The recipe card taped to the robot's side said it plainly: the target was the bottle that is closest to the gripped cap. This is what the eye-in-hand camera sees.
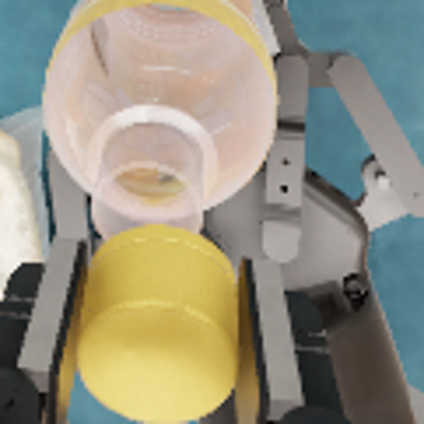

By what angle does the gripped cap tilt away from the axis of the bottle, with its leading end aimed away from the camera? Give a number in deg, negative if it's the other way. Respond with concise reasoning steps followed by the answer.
Leading end at [161, 286]
20 mm back along its center line: [156, 367]
If it were straight, that would be at [157, 359]
The difference has a component of 8.1 px away from the camera
At about 4.53 px/mm, that's 8.1 / 4.53 = 1.8 mm
Its rear end leans asin(1.8 / 20) = 5° that way, so its leading end points toward the camera
Answer: -5
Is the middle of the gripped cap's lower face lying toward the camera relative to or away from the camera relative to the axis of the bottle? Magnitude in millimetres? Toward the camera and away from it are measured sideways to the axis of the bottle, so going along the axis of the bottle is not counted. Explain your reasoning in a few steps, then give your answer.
Leading end at [161, 286], bottle at [147, 211]
Gap along the axis ≈ 19.4 mm
Pushed straight on, it lands at [164, 229]
Its miss has a component of 15.4 px away from the camera
Scale that way ≈ 3.86 px/mm
Offset = 15.4 / 3.86 = 4.0 mm
Answer: Away, 4.0 mm
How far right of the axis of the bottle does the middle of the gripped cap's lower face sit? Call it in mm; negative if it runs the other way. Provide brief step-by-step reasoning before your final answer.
Leading end at [161, 286], bottle at [147, 211]
Gap along the axis ≈ 19.4 mm
Pushed straight on, it lands at [164, 229]
Its miss has a component of 18.8 px right
Scale that way ≈ 4.46 px/mm
Offset = 18.8 / 4.46 = 4.2 mm
Answer: 4.2
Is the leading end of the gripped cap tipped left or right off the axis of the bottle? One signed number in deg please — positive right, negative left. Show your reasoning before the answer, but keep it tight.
Leading end at [161, 286]
20 mm back along its center line: [156, 367]
If it were straight, that would be at [157, 359]
The difference has a component of 0.5 px left
At about 5.55 px/mm, that's 0.5 / 5.55 = 0.1 mm
Its rear end leans asin(0.1 / 20) = 0° that way
Answer: 0
